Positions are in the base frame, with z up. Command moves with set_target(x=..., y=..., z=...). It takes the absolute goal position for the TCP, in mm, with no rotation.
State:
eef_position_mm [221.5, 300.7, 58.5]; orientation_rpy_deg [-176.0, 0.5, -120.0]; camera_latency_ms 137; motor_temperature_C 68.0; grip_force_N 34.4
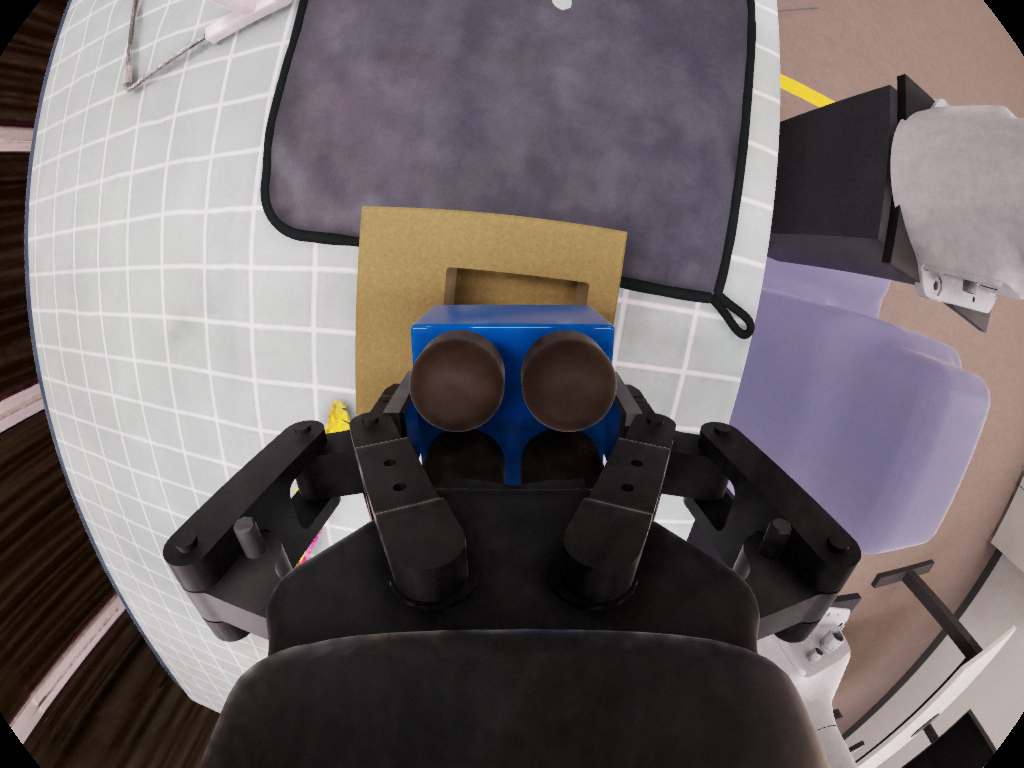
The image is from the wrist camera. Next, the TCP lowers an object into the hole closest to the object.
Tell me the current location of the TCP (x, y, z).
[221.5, 300.7, 58.5]
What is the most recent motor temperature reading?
68.0 C
